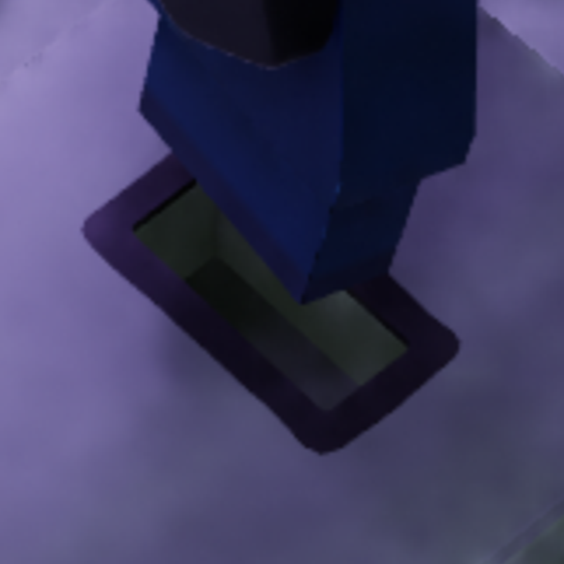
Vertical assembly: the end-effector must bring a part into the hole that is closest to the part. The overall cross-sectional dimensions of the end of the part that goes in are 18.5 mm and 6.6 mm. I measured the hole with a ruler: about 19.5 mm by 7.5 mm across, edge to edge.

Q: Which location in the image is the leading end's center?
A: [260, 189]
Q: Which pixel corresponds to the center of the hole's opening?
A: [267, 285]
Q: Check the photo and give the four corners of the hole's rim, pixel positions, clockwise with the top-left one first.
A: [126, 229], [212, 162], [415, 344], [325, 415]
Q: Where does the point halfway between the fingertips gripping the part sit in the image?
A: [344, 5]
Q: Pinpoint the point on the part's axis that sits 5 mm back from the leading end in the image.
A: [278, 128]
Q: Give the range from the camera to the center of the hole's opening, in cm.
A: 18.6 cm
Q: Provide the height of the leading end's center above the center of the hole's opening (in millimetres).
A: 9 mm
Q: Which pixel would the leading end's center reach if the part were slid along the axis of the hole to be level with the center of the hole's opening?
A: [262, 274]
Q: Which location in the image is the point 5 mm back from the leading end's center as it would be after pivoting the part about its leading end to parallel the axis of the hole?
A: [260, 140]
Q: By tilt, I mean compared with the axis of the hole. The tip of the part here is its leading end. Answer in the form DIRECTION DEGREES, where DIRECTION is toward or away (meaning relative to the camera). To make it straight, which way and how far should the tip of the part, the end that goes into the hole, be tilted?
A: away 11
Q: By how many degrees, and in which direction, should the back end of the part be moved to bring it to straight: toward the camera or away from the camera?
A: 11°, toward the camera
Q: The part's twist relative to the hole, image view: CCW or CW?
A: CW
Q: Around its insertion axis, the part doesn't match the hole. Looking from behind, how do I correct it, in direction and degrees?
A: Counter-clockwise by 9°
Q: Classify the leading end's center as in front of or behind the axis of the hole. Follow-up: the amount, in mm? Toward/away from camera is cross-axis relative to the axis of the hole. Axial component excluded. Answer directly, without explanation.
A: Behind, 1 mm
